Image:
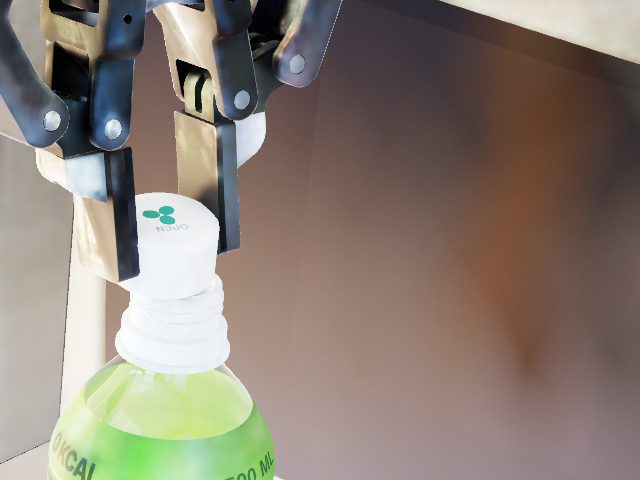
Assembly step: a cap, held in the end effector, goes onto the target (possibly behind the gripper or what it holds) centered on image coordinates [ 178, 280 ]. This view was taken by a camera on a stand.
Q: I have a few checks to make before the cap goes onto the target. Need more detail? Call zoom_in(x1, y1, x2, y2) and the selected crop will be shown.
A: zoom_in(20, 110, 270, 360)
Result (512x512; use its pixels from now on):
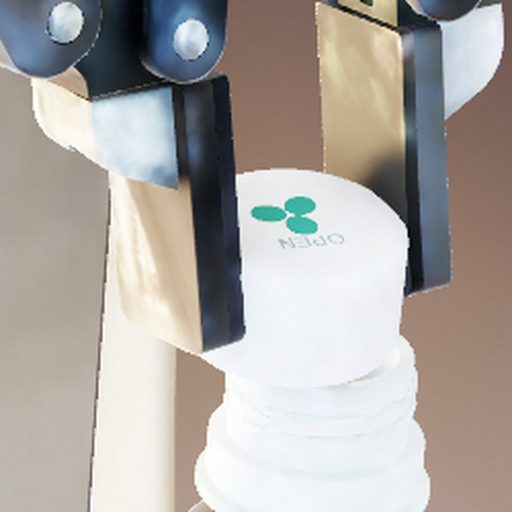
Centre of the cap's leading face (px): [287, 330]
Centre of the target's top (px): [324, 348]
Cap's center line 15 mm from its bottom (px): [297, 237]
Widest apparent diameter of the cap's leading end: 221 px
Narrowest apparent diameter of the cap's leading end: 118 px
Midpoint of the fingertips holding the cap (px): [287, 302]
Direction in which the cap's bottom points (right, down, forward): [-0.12, 0.84, 0.52]
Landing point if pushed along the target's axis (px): [284, 366]
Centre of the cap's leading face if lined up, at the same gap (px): [327, 312]

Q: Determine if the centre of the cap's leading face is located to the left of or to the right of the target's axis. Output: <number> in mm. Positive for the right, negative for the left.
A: -5

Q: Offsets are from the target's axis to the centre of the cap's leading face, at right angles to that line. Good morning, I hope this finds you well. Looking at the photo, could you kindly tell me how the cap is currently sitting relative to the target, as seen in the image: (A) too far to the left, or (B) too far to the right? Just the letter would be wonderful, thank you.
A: A

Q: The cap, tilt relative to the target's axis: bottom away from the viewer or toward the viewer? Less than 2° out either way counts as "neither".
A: Away

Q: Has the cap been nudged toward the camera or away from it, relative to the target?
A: Toward it

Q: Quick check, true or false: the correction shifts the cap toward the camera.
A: False

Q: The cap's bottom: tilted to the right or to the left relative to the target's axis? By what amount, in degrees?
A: Left, 1.0°
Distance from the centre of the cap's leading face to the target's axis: 9 mm
